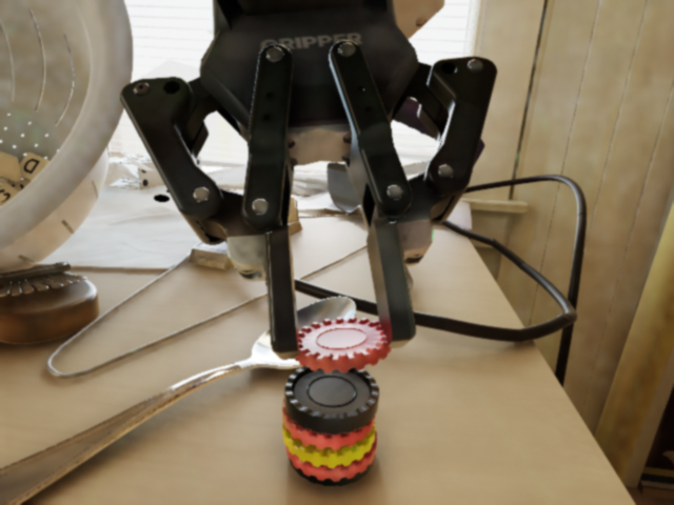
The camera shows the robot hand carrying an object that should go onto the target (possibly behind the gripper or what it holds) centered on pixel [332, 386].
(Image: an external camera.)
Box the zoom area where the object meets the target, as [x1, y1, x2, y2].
[250, 270, 460, 480]
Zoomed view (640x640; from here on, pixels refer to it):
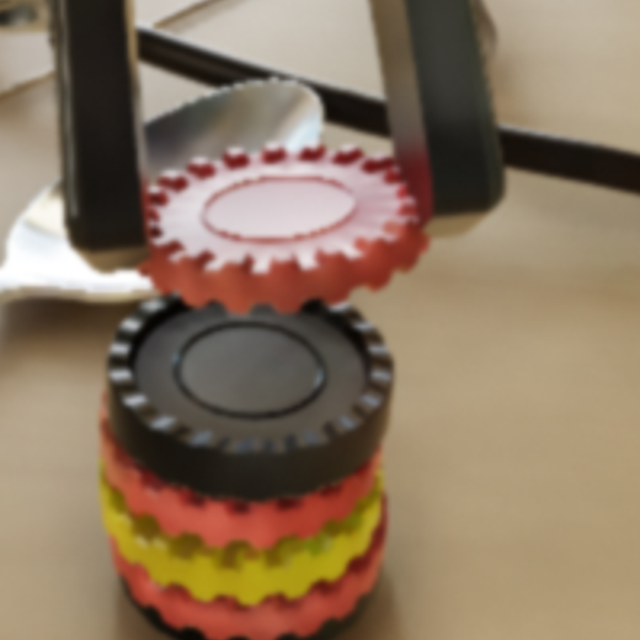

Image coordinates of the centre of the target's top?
(251, 354)

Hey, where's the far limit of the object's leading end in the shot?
(285, 183)

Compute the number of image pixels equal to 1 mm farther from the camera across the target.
5.6

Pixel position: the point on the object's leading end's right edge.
(430, 232)

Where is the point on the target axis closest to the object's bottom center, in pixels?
(256, 240)

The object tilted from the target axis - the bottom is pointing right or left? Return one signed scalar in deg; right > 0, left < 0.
8

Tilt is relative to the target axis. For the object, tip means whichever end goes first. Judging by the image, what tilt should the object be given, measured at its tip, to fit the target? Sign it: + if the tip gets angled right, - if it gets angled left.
-8°

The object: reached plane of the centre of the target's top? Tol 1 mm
No

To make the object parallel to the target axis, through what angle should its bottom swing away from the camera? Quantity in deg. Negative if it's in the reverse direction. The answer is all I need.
6

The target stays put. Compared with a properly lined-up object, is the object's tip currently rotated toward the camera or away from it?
The tip is rotated 6° toward the camera.

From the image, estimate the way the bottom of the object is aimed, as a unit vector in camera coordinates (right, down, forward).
[0.08, 0.98, 0.20]

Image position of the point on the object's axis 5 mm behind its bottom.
(278, 198)

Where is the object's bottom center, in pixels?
(282, 242)

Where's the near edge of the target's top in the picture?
(244, 454)

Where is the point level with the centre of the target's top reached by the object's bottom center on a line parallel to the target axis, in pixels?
(275, 355)

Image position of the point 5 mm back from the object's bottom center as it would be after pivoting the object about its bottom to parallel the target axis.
(284, 200)
